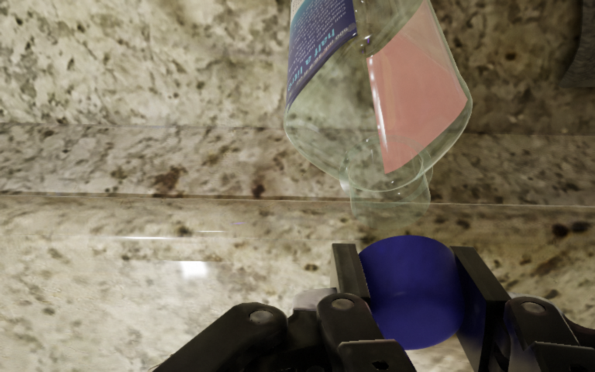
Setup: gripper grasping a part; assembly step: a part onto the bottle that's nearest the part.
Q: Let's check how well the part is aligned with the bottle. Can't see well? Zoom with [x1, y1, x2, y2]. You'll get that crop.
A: [230, 80, 510, 360]
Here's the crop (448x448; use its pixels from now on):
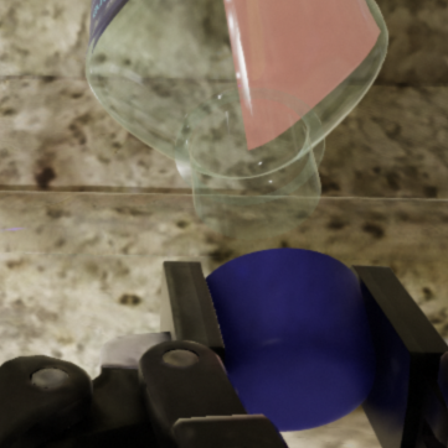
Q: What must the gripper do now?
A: Move the part 8.0 mm to the near side. Then slide it straight on.
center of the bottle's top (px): x=256, y=195
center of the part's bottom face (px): x=276, y=302
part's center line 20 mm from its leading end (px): x=291, y=394
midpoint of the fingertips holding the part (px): x=270, y=308
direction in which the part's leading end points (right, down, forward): [0.01, -0.68, 0.73]
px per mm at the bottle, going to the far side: 3.6
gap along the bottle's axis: 21.1 mm
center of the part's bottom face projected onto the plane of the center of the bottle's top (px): x=263, y=223
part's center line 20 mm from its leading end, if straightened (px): x=291, y=393
